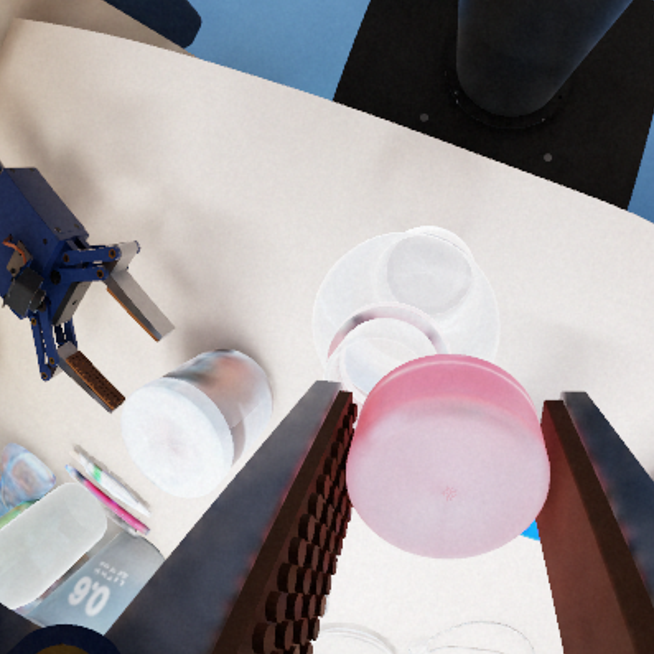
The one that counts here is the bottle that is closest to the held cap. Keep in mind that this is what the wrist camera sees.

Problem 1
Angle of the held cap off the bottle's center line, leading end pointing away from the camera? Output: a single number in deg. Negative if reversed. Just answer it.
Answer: -4

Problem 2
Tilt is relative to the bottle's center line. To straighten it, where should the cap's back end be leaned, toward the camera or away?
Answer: It should be leaned toward the camera.

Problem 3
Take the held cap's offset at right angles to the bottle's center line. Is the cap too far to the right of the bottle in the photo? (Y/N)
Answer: Y

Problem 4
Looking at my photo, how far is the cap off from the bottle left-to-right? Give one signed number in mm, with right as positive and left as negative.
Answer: +15.2 mm

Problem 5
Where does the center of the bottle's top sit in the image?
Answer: [379, 388]

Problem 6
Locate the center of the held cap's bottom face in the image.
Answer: [448, 436]

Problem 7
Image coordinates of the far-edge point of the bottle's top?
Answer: [369, 439]

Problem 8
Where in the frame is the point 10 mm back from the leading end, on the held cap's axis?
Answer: [448, 467]

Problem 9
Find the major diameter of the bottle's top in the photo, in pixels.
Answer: 117

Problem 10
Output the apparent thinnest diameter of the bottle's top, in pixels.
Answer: 106

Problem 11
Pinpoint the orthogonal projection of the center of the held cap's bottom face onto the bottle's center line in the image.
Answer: [359, 433]

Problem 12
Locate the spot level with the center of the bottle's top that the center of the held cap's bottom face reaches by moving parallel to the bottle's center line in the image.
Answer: [449, 390]
